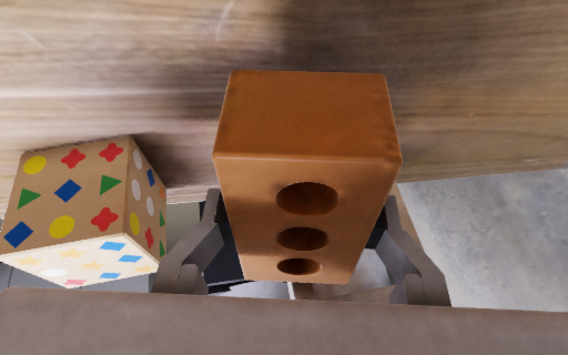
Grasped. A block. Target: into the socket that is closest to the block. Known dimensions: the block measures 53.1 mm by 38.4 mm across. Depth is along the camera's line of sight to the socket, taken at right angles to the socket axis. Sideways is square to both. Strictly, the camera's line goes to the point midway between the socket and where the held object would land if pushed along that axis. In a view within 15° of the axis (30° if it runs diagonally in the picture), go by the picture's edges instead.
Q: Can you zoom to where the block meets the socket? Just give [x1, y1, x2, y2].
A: [150, 25, 480, 355]
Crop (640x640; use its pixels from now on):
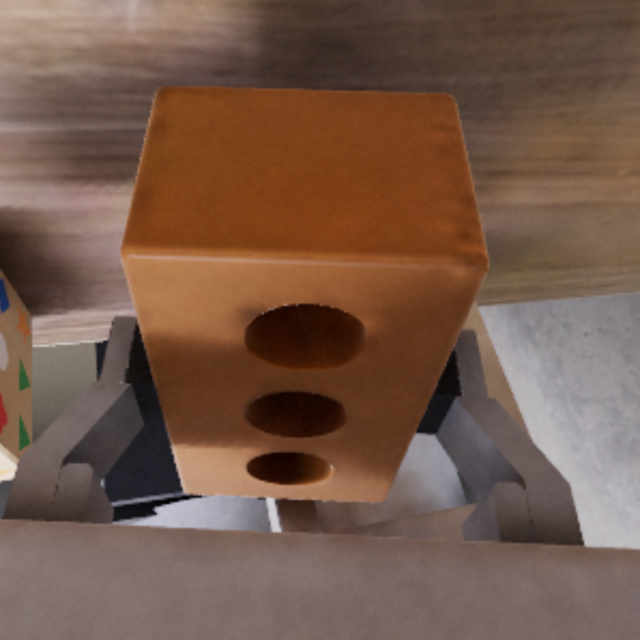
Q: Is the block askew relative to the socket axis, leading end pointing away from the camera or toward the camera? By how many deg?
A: 5 deg toward
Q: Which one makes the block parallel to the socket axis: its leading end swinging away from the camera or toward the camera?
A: away
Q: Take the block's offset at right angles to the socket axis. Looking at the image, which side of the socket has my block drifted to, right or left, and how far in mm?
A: Left, 31.2 mm
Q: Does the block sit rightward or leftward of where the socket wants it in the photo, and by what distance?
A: Leftward, 31.2 mm
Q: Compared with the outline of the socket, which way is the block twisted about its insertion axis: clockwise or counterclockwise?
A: It's twisted clockwise.
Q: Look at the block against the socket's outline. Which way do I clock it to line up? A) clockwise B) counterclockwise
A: B
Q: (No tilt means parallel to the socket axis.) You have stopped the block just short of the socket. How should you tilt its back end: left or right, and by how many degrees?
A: Right, 2°
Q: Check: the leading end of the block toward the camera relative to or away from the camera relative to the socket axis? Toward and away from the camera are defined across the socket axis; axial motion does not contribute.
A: toward
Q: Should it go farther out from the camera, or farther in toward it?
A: Farther out from the camera, 13.1 mm.
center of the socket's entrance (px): [397, 444]
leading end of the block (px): [285, 431]
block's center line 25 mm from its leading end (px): [288, 388]
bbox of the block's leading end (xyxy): [183, 367, 384, 504]
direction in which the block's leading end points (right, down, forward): [0.00, 0.59, 0.81]
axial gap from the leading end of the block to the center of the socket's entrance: 13.9 mm
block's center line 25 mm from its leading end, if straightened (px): [288, 396]
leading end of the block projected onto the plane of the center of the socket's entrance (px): [283, 447]
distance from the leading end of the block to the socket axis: 33.8 mm
